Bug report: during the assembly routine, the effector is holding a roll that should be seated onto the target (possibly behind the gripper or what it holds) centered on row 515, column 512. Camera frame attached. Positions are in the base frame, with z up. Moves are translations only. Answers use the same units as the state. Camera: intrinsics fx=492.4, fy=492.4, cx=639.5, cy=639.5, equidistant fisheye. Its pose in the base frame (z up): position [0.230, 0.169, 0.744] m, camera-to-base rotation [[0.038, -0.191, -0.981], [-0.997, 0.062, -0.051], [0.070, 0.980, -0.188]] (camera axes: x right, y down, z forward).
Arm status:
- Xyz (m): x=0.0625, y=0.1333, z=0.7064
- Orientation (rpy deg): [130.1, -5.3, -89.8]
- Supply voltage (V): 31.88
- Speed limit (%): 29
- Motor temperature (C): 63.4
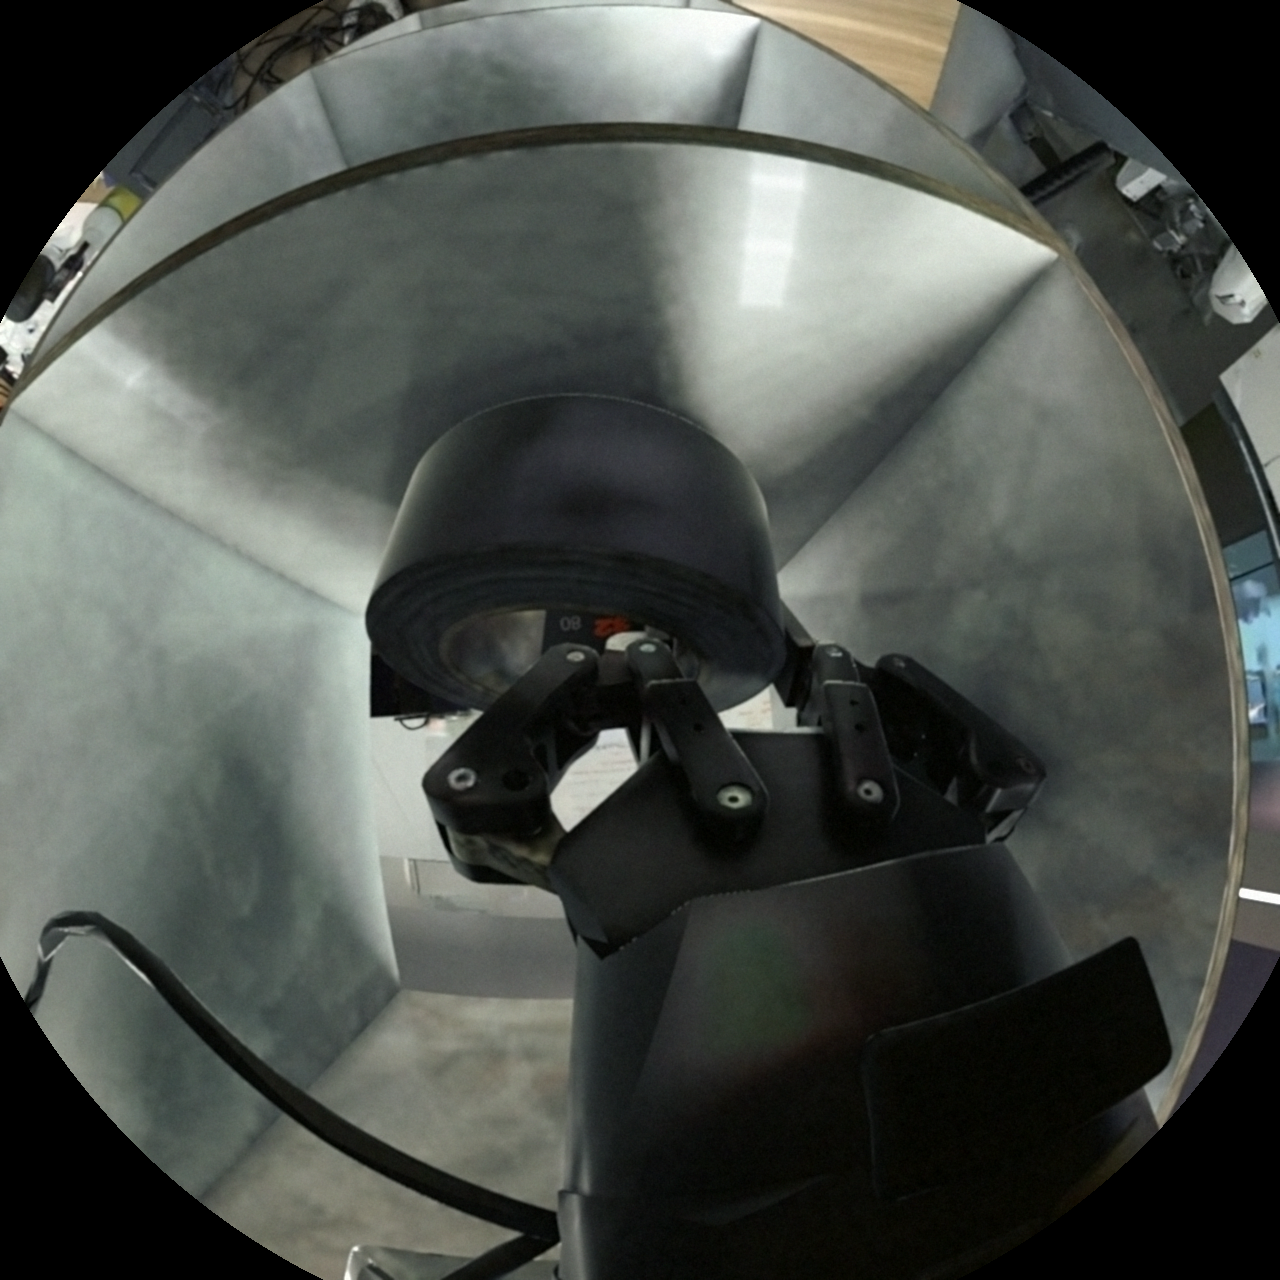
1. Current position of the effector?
x=0.0625, y=0.1333, z=0.7064

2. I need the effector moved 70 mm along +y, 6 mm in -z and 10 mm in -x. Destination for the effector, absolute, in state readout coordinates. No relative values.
x=0.0525, y=0.2033, z=0.7004

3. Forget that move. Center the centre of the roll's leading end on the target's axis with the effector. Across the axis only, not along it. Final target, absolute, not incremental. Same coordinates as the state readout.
x=0.0420, y=0.1639, z=0.7064
